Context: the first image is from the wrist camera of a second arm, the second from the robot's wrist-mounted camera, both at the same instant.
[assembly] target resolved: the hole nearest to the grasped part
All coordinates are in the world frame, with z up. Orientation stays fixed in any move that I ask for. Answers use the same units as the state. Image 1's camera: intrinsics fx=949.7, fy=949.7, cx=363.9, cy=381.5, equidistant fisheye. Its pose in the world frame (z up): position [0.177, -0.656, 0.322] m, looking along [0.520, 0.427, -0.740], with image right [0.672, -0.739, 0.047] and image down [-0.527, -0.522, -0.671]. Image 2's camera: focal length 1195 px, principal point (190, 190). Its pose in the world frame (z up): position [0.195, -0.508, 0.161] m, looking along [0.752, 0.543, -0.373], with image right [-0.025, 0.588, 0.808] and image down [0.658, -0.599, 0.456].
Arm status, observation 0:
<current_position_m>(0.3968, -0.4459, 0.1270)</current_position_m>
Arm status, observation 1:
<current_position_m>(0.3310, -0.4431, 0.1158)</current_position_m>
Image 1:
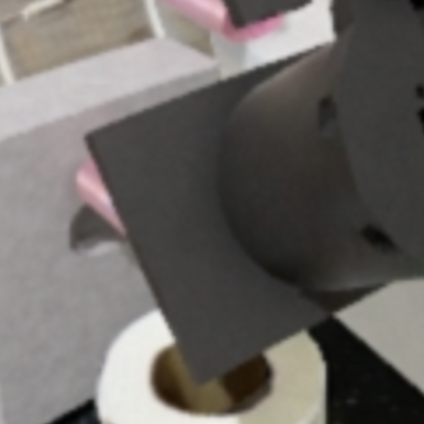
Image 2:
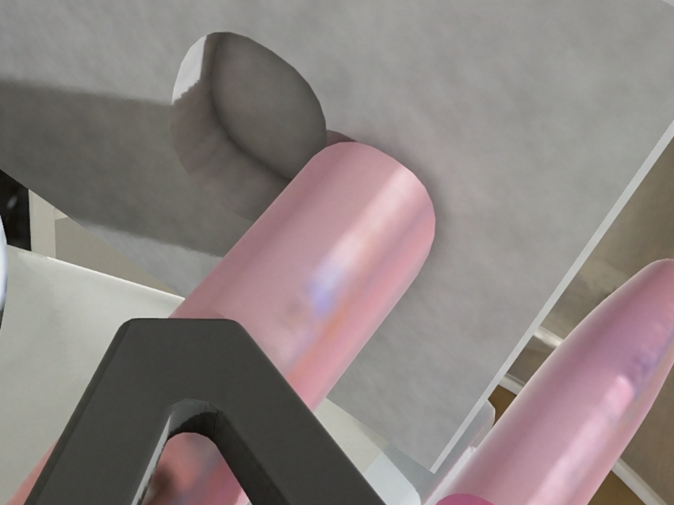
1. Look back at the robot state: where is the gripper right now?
(0.3310, -0.4431, 0.1158)
